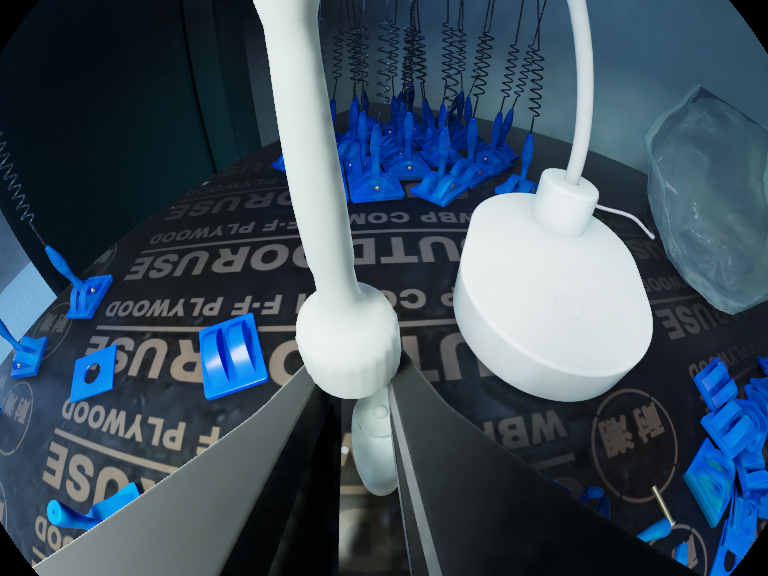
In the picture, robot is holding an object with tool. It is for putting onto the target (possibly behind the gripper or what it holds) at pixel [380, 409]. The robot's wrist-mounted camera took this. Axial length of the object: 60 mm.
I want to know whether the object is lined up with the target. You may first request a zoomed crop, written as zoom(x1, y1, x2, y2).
zoom(250, 250, 470, 470)
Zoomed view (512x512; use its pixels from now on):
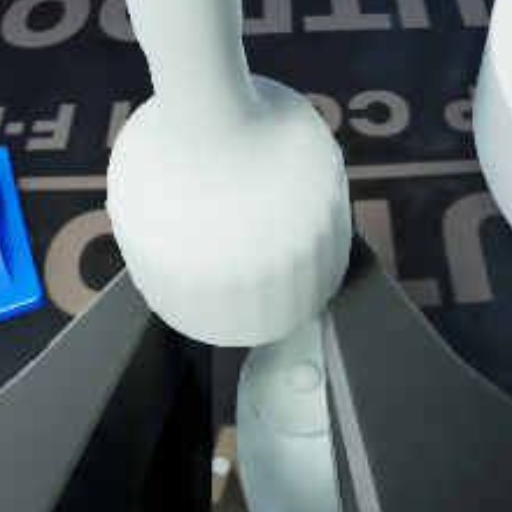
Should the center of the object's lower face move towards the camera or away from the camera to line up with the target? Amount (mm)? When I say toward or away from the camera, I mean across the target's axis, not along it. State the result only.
1.5 mm towards
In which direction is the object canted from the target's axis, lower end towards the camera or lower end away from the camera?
away
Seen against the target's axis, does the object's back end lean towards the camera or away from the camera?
towards
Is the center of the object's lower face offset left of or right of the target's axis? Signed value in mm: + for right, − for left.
-4.8
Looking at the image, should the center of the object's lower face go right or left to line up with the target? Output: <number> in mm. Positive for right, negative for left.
4.8
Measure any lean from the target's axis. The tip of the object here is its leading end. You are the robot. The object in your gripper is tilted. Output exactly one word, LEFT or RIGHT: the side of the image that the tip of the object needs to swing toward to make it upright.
LEFT
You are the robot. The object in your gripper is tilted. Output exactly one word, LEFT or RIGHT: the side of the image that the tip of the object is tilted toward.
RIGHT
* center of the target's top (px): [304, 371]
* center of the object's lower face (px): [239, 243]
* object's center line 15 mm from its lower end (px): [214, 138]
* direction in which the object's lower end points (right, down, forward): [0.02, 0.63, 0.78]
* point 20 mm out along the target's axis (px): [301, 289]
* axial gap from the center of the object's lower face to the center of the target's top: 26.2 mm
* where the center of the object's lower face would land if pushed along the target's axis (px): [260, 364]
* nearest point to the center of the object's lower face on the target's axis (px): [300, 253]
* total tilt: 5 deg
